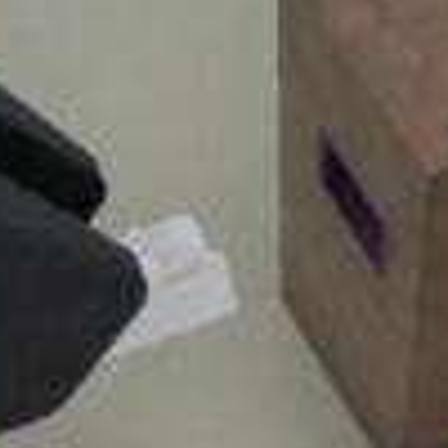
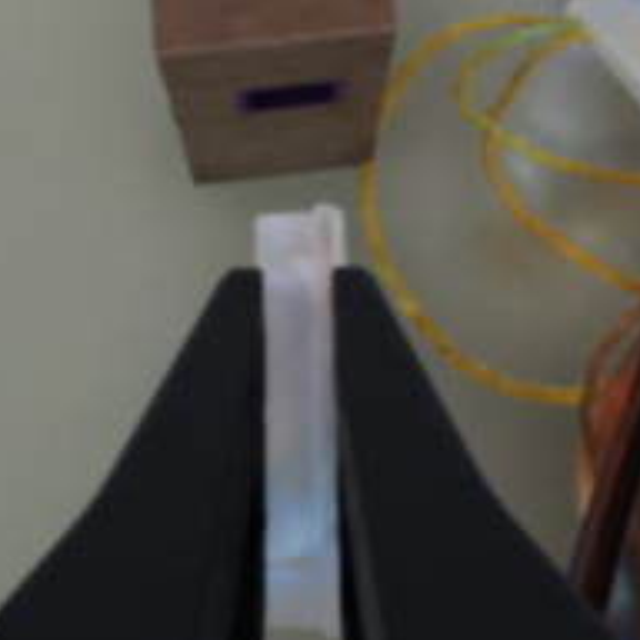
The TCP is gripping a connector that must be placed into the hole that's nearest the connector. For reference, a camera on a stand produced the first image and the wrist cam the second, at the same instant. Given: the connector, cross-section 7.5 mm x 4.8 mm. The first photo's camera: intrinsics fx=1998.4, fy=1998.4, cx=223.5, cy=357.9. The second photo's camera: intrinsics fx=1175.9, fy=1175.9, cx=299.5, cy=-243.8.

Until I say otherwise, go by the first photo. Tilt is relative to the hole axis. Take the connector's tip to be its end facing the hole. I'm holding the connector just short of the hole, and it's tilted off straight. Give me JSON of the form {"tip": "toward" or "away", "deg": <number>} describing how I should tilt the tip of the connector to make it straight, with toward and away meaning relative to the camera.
{"tip": "away", "deg": 6.5}
